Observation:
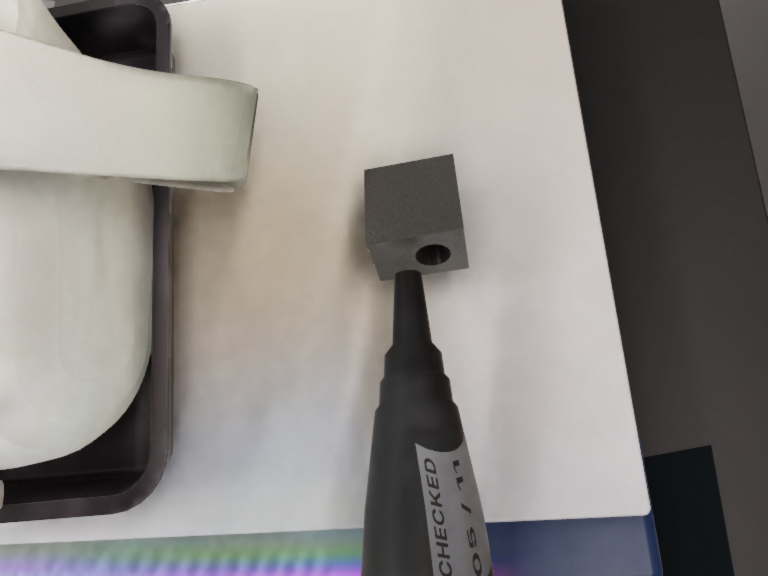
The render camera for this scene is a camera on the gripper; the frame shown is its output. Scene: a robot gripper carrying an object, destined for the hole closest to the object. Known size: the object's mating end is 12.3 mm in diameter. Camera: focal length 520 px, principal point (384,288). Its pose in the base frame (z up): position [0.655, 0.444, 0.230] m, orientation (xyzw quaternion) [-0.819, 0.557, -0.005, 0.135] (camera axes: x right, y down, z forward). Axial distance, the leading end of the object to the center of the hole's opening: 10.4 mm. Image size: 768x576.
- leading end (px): (407,274)
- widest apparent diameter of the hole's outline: 36 px
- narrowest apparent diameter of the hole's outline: 21 px
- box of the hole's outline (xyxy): [415, 244, 450, 265]
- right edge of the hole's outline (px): (450,253)
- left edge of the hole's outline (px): (415,256)
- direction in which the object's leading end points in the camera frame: [-0.04, -0.94, 0.33]
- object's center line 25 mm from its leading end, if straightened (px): (411,335)
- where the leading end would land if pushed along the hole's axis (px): (406,252)
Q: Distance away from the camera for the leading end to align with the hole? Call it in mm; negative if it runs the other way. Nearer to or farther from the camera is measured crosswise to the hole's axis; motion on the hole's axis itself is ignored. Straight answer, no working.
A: 3.4
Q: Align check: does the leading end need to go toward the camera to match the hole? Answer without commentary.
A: no
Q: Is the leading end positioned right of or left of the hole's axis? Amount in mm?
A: 10.0 mm left
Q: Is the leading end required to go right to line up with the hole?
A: yes
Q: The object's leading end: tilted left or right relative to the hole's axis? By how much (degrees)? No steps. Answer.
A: 1° right
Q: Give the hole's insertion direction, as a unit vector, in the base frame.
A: [0.84, 0.43, -0.33]
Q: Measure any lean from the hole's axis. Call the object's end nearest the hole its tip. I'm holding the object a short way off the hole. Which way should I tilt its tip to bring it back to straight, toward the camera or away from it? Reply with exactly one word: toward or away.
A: away
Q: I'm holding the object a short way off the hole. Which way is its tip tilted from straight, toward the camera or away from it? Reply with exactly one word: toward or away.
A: toward
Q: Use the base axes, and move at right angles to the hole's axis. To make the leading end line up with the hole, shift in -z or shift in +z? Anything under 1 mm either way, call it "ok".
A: -z
